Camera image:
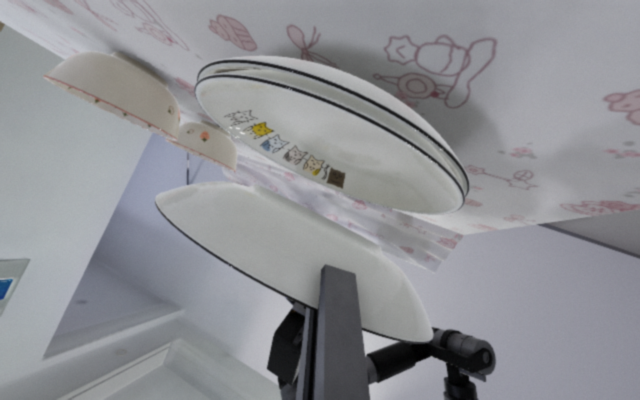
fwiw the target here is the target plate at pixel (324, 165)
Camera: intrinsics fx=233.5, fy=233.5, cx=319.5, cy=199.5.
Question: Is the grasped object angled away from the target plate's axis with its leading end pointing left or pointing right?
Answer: Right

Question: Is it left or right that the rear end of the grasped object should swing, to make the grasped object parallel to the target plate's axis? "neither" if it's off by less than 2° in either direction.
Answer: Right

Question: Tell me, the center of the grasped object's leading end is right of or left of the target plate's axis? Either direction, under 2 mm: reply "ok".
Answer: Right

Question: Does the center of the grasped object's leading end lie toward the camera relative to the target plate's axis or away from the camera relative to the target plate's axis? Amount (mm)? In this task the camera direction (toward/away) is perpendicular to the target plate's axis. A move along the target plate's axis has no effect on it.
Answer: Can't tell exactly from this view: probably between 6.0 mm toward and 10.0 mm away. I'd look again from closer, or from another side.

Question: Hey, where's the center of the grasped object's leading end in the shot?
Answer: (317, 216)

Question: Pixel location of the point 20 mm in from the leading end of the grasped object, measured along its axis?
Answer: (306, 238)

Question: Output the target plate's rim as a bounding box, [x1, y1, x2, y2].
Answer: [199, 81, 458, 212]

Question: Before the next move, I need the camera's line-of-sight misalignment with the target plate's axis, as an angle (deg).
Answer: 77

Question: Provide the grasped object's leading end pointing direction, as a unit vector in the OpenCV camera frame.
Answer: [0.45, -0.89, 0.09]

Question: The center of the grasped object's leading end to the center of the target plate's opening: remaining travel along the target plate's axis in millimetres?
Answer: 40.2 mm

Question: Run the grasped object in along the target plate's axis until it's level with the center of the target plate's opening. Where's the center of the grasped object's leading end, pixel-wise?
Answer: (336, 170)

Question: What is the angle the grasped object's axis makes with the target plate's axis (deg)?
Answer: 4
